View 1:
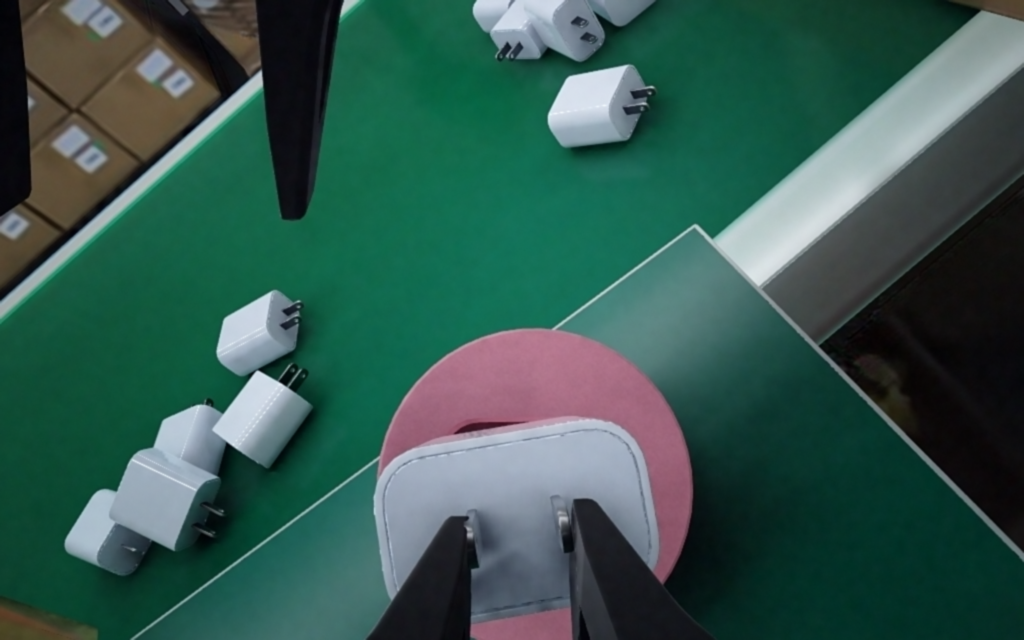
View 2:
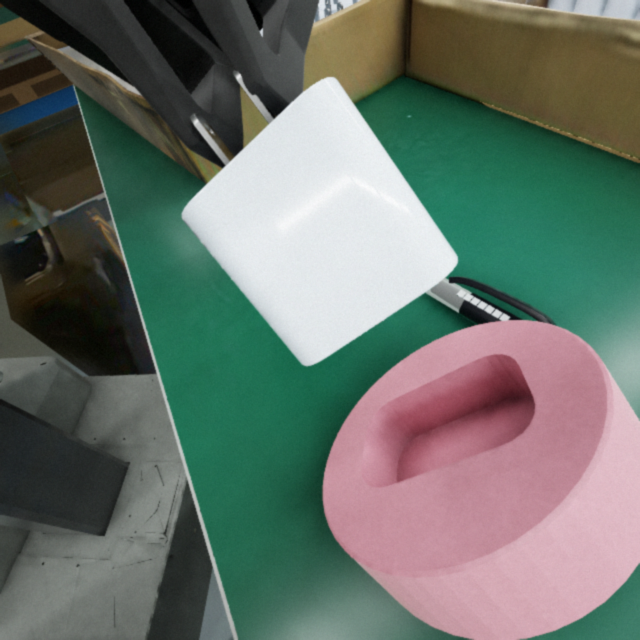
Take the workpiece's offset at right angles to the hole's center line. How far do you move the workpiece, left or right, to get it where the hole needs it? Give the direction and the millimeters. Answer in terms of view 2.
5 mm left

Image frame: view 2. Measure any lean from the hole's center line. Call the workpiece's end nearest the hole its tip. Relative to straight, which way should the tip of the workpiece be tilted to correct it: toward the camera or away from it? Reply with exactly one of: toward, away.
away

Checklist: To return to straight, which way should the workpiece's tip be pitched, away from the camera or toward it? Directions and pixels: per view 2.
The tip should be pitched 4° away from the camera.

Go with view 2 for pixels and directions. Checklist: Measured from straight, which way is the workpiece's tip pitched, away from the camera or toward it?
The tip is pitched 4° toward the camera.

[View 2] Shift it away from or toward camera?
Away

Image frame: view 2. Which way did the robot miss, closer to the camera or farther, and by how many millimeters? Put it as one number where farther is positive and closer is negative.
-1 mm
